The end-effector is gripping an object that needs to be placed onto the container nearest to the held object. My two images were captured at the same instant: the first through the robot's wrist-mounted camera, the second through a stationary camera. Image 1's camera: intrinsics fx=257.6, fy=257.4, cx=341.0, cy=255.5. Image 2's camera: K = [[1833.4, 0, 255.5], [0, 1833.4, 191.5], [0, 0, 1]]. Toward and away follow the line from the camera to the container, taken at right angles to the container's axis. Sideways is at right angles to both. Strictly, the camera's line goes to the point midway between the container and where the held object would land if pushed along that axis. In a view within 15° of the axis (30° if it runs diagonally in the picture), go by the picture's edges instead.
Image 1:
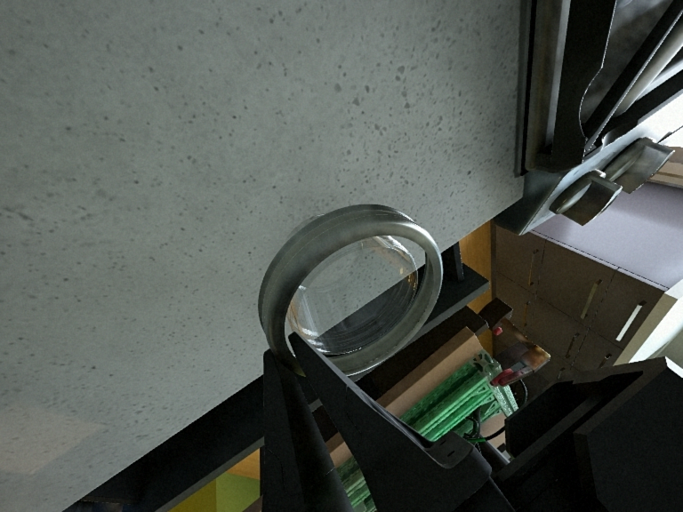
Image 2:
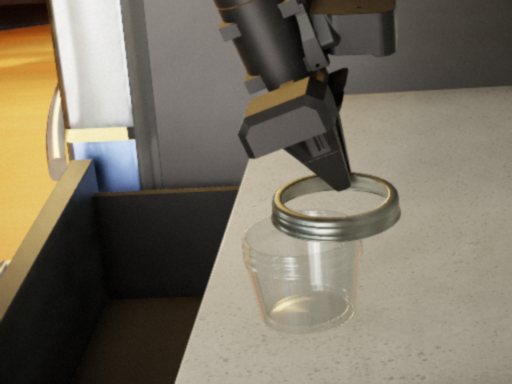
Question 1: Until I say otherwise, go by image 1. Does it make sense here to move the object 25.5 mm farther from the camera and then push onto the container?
No. Tilt the object's tail end 2 degrees farther from the camera, pivoting on its leading end. Then make that move, and push it straight on.

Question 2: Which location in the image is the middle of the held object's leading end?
[352, 292]

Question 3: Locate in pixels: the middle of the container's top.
[361, 305]

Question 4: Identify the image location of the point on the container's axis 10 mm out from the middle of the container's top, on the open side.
[369, 316]

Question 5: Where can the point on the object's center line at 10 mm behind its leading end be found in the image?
[361, 304]

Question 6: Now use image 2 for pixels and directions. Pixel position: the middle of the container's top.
[300, 232]

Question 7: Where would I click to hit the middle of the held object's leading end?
[336, 215]

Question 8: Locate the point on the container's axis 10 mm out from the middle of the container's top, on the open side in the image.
[299, 219]

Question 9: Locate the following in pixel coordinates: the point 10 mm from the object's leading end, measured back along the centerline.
[335, 202]

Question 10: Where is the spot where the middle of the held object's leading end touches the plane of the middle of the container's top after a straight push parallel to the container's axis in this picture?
[337, 229]

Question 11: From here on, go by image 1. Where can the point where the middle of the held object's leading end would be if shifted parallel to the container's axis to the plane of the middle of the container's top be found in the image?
[343, 279]

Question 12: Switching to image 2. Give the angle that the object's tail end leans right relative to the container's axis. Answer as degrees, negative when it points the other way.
2

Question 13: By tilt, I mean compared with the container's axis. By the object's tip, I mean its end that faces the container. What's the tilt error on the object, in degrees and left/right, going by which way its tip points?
2° left
